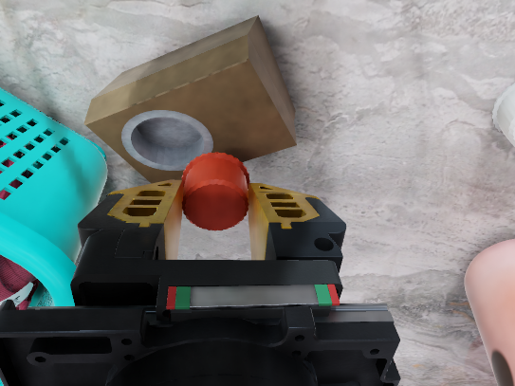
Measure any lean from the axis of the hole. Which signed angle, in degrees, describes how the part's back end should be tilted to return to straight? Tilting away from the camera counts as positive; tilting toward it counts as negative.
+17.7°
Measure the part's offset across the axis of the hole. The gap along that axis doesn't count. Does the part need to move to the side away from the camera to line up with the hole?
No
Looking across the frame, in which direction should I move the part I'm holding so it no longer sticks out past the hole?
To the left.
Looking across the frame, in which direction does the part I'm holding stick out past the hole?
To the right.
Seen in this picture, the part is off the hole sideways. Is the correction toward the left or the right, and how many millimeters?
Toward the left, 24.6 mm
